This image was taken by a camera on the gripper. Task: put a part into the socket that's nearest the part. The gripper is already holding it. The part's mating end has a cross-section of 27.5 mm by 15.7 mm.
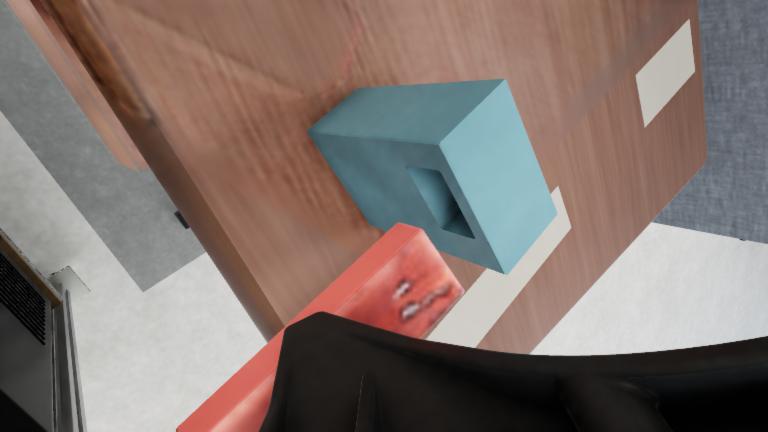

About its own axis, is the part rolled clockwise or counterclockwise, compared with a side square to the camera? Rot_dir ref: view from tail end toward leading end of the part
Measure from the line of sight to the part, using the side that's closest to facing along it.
Clockwise
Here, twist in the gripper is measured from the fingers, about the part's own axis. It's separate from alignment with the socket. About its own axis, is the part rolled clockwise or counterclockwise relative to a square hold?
Counterclockwise
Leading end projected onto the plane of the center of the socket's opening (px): x=458, y=227
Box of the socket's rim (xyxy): [404, 165, 476, 240]
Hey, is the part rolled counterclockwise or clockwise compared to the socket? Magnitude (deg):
Counterclockwise, 8 degrees
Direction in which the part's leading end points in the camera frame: [0.71, -0.65, 0.27]
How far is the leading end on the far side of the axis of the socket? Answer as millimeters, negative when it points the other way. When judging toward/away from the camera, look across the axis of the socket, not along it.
4.7
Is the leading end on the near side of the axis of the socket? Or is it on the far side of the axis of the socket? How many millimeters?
Far side, 4.7 mm
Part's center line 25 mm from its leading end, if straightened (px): x=379, y=313
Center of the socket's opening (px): x=440, y=202
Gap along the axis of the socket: 13.2 mm
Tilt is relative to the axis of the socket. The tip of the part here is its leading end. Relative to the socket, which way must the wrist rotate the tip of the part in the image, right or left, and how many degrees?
Left, 3 degrees
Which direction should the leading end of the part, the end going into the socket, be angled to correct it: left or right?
left
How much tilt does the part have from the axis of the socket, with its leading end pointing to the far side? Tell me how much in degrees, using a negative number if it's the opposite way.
-3
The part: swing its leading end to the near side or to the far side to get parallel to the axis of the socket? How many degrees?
Far side, 3 degrees
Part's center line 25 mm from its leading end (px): x=376, y=311
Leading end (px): x=432, y=255
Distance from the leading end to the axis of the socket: 10.7 mm
